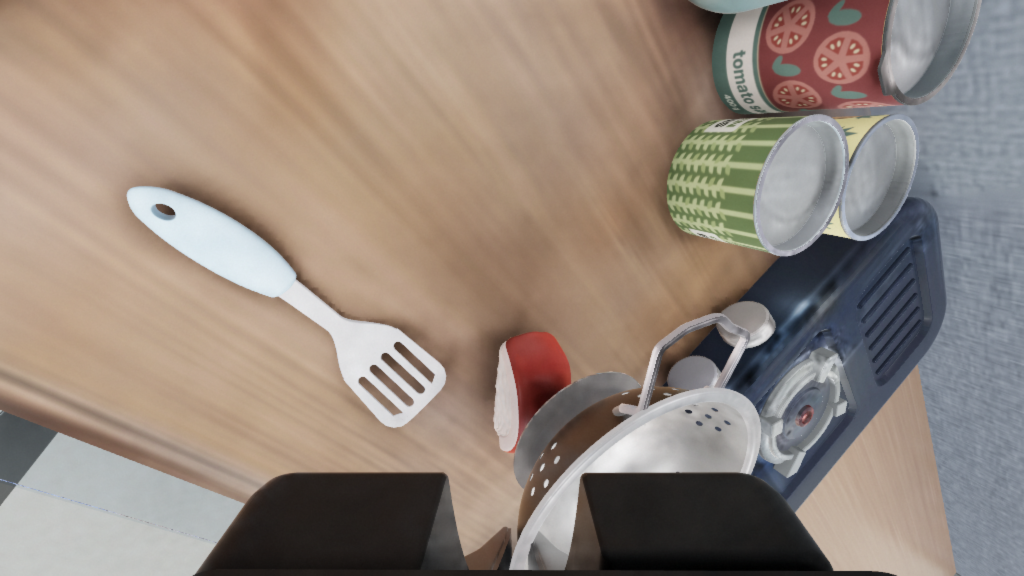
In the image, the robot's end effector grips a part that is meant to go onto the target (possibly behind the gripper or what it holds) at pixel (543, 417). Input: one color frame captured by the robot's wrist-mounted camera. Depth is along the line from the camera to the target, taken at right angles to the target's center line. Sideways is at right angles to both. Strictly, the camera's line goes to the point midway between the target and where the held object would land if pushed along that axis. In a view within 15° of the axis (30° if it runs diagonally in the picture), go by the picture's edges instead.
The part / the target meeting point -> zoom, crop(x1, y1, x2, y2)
crop(490, 330, 720, 560)
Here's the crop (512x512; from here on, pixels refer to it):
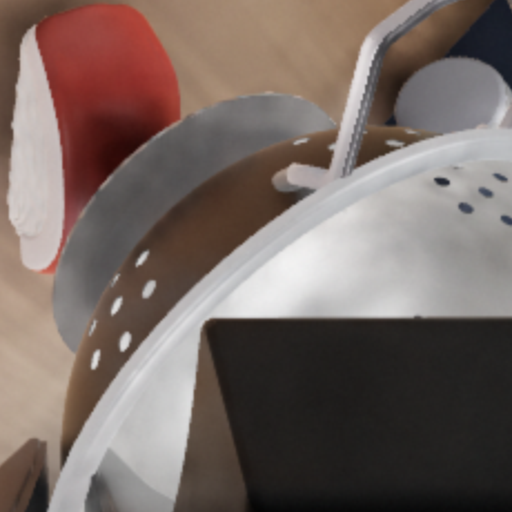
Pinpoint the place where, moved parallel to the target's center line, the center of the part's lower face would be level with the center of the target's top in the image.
(138, 165)
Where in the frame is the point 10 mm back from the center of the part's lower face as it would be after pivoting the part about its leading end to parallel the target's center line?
(239, 270)
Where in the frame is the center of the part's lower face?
(205, 235)
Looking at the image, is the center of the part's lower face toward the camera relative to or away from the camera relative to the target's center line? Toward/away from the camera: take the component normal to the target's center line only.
toward
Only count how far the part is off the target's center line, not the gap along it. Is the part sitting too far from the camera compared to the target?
No
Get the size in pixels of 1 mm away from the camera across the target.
3.7
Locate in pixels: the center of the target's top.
(118, 194)
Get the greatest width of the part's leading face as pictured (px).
345
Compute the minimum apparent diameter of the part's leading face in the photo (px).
205
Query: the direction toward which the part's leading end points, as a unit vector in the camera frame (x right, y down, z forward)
[-0.43, -0.41, 0.80]
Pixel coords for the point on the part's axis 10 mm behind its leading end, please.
(238, 276)
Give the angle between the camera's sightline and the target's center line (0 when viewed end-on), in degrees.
46
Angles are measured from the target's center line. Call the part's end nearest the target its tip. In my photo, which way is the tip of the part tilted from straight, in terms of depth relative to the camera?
Toward the camera
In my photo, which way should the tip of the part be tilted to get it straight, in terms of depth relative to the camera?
Away from the camera
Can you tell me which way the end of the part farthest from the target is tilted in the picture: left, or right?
Left
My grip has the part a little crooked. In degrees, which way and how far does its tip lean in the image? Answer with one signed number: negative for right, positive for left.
-4°
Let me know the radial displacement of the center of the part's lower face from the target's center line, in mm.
6.8
